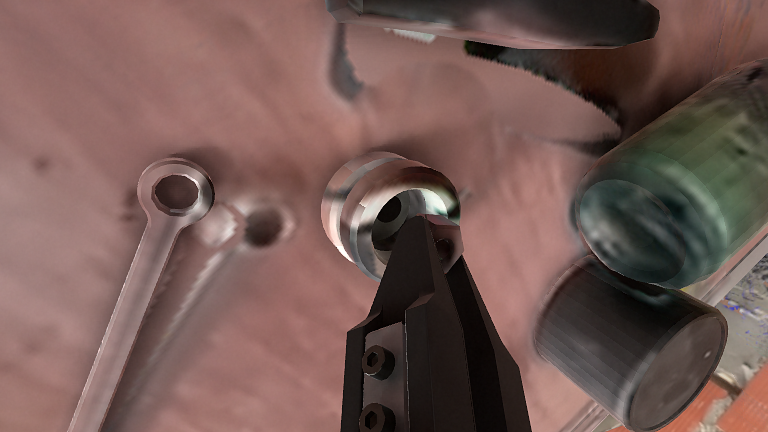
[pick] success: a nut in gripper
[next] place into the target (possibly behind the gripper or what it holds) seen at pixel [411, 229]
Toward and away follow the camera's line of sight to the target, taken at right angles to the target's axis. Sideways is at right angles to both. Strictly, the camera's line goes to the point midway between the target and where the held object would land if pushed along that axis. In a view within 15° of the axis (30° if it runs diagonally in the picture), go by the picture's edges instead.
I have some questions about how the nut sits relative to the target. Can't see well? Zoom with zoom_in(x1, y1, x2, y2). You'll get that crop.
zoom_in(320, 120, 500, 300)
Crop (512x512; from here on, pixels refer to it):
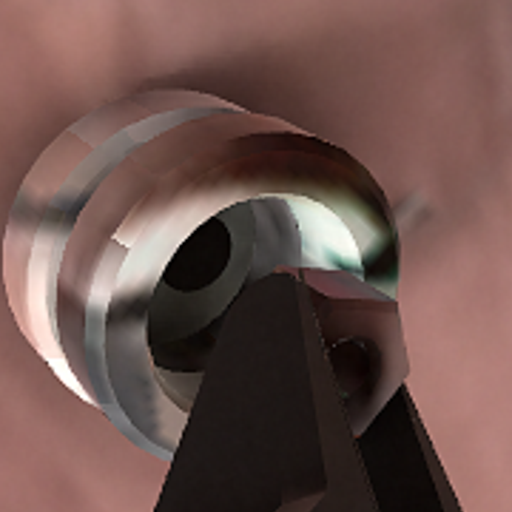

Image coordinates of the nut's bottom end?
[290, 331]

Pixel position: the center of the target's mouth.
[258, 312]

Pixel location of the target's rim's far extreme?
[331, 367]

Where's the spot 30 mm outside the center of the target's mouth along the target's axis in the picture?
[434, 448]

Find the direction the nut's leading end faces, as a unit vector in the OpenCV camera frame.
[-0.45, -0.34, 0.83]

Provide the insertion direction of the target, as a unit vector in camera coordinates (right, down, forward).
[-0.44, -0.35, 0.83]

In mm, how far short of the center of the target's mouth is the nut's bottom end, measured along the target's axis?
8 mm

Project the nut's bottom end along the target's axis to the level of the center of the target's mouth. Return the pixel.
[249, 300]

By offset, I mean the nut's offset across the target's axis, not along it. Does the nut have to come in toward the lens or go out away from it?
out

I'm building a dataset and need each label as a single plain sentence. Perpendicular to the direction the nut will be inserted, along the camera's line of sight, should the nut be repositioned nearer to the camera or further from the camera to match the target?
It should be repositioned further from the camera.

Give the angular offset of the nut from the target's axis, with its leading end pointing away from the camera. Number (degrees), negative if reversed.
0

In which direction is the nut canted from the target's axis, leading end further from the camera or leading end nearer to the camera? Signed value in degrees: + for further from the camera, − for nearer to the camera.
0

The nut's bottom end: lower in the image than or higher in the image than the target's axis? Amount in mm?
0 mm

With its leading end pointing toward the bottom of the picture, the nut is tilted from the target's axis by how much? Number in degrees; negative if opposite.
+1
